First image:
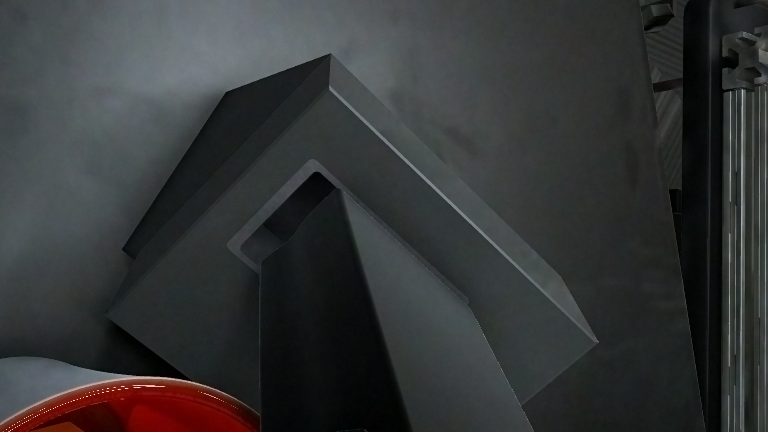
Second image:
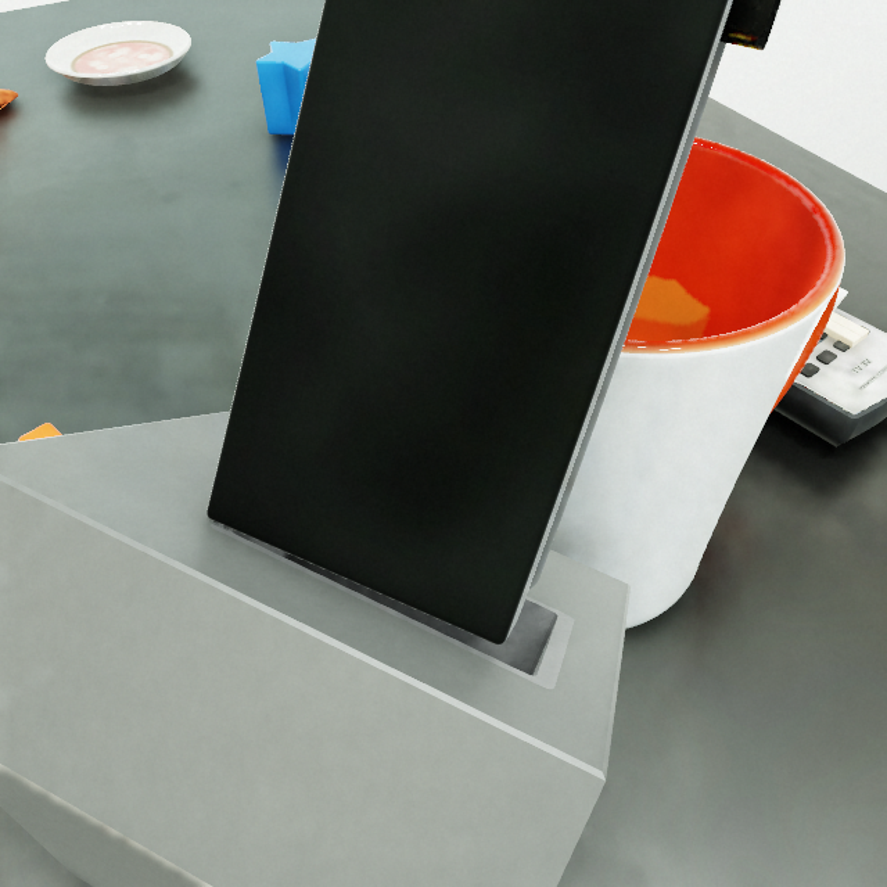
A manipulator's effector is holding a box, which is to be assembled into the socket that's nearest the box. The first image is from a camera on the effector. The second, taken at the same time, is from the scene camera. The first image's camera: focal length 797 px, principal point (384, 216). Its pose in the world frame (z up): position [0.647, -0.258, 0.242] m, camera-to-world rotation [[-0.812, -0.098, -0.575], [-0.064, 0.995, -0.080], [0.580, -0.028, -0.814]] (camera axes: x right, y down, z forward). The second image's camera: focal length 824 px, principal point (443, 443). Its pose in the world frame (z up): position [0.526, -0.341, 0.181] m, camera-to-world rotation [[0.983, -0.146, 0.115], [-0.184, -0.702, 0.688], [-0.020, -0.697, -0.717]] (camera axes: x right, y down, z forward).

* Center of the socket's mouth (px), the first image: (350, 274)
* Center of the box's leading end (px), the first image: (368, 286)
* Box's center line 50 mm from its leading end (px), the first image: (397, 392)
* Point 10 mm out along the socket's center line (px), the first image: (351, 291)
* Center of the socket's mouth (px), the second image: (404, 575)
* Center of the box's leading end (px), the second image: (379, 554)
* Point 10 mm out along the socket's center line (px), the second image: (425, 522)
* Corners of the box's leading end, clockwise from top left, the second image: (200, 521), (286, 481), (538, 584), (501, 651)
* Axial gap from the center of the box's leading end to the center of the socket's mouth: 1.9 mm
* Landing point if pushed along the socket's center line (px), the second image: (375, 564)
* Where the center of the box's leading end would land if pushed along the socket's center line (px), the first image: (368, 282)

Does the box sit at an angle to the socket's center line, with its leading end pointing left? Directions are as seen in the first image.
Yes

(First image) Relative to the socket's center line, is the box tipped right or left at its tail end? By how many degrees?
Right, 5.1°

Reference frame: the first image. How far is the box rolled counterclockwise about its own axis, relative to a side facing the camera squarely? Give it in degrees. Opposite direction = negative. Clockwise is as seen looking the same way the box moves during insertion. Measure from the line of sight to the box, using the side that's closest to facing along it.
30.3

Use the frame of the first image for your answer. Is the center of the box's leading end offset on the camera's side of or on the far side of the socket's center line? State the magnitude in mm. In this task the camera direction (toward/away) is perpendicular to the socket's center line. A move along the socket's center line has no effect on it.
Far side, 2.8 mm

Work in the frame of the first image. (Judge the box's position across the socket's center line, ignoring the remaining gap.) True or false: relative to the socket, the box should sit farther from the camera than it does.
False

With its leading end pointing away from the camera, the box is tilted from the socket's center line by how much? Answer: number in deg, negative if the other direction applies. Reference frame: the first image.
0.9

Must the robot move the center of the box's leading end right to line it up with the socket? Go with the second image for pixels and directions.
Yes
